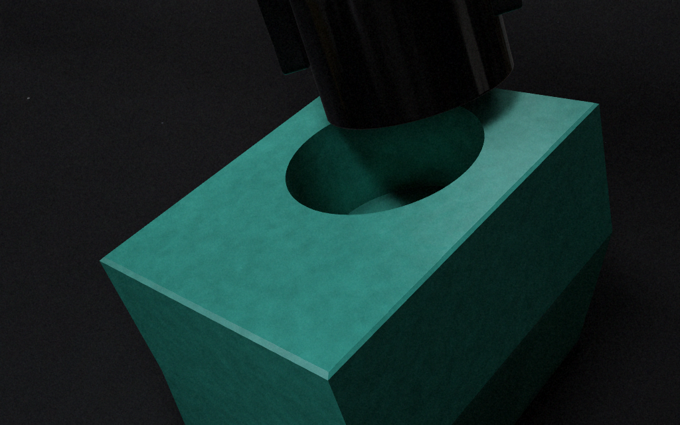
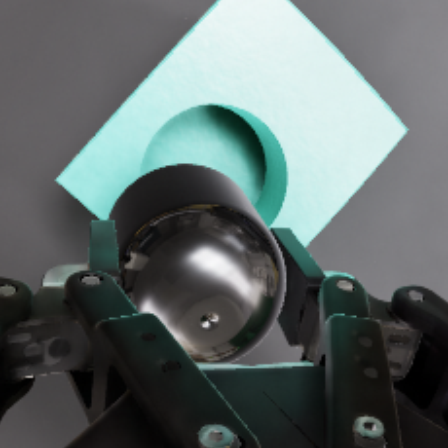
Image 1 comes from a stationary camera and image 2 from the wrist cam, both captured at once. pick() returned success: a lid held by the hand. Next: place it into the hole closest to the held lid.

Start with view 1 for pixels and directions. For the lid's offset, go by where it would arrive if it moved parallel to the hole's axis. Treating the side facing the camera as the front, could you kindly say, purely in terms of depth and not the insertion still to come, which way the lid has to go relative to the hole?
Toward the front
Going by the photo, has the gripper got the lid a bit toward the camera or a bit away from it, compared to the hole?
A bit away from the camera, 18 mm.
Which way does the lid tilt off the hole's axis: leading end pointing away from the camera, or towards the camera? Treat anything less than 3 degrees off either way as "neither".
Towards
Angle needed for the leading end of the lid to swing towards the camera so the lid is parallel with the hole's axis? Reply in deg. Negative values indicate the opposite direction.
-10.5
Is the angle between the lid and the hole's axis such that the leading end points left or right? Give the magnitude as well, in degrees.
Right, 1.7 degrees
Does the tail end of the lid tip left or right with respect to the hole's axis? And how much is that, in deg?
Left, 1.7 degrees
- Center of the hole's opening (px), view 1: (382, 152)
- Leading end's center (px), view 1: (418, 89)
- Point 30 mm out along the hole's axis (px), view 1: (353, 49)
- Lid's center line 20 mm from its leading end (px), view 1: (398, 19)
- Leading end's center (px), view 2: (181, 236)
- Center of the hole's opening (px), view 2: (215, 180)
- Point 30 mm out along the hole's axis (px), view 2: (232, 195)
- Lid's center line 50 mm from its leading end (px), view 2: (207, 315)
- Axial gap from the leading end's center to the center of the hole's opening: 6 mm
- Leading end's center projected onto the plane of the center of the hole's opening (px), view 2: (179, 232)
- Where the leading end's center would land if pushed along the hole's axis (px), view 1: (422, 107)
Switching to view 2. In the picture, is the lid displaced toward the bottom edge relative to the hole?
Yes
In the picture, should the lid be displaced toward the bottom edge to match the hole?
No
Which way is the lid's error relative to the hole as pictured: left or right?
Left
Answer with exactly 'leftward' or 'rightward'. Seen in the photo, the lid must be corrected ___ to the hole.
rightward
